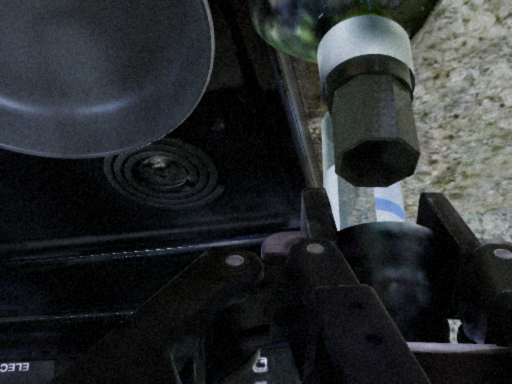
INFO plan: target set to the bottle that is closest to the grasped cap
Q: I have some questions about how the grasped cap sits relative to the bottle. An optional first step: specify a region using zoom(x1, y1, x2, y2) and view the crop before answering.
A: zoom(232, 80, 512, 360)
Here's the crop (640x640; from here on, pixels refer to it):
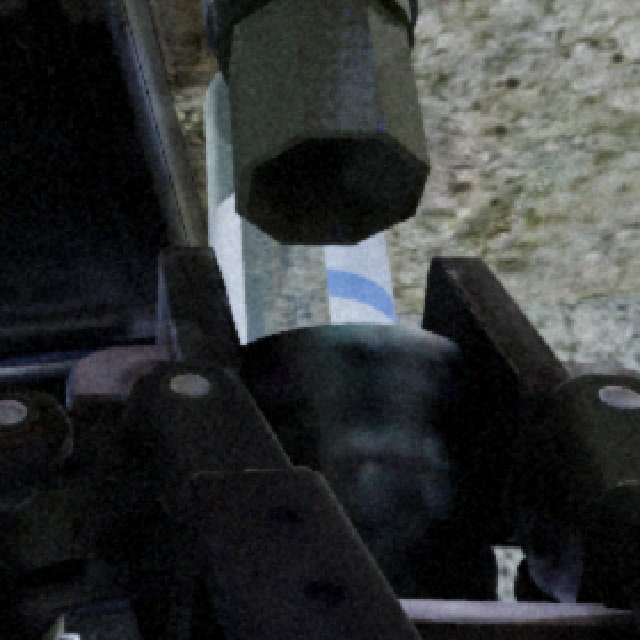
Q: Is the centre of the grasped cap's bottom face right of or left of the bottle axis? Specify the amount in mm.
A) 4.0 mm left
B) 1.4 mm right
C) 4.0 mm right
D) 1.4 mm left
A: D
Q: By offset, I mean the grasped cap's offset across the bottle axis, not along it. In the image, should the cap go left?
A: No
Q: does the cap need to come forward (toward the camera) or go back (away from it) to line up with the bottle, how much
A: forward, 6.0 mm
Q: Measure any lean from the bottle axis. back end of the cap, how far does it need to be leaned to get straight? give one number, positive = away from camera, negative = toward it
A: -8°
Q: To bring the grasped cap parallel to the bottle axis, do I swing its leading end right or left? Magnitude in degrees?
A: 1° left
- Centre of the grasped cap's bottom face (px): [339, 373]
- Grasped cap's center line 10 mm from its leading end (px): [346, 451]
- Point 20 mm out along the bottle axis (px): [345, 320]
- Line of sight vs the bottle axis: 52°
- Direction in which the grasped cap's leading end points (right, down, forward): [0.02, -0.89, 0.46]
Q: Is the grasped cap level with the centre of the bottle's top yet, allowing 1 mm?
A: No
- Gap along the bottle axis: 23.9 mm
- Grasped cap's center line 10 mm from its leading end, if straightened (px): [347, 446]
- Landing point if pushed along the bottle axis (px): [322, 220]
